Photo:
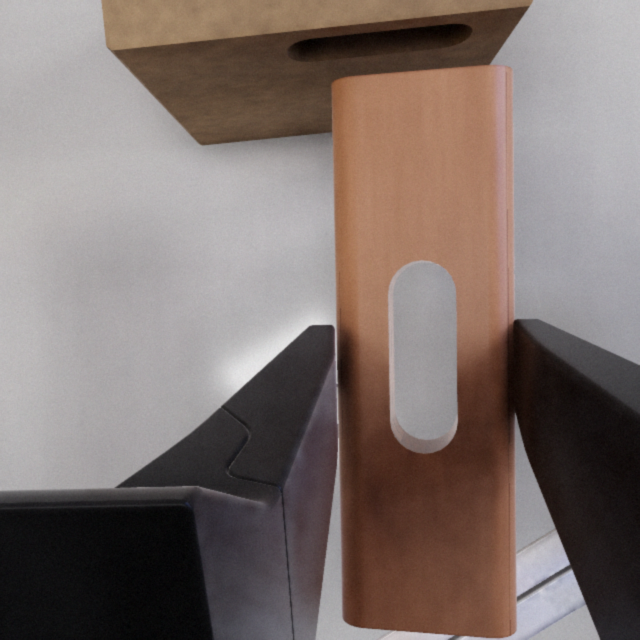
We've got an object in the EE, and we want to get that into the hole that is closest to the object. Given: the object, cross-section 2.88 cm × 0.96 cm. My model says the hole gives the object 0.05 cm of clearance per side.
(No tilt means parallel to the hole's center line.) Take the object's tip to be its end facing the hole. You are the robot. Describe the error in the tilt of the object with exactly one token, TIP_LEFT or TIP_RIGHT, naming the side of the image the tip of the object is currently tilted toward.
TIP_RIGHT
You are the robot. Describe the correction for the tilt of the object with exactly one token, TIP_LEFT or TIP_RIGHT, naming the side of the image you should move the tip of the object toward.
TIP_LEFT
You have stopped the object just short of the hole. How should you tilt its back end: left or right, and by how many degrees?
Right, 4°
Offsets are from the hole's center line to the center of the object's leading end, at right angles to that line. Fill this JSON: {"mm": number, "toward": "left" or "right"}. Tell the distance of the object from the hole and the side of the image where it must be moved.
{"mm": 6, "toward": "left"}
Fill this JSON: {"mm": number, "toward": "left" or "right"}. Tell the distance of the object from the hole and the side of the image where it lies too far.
{"mm": 6, "toward": "right"}
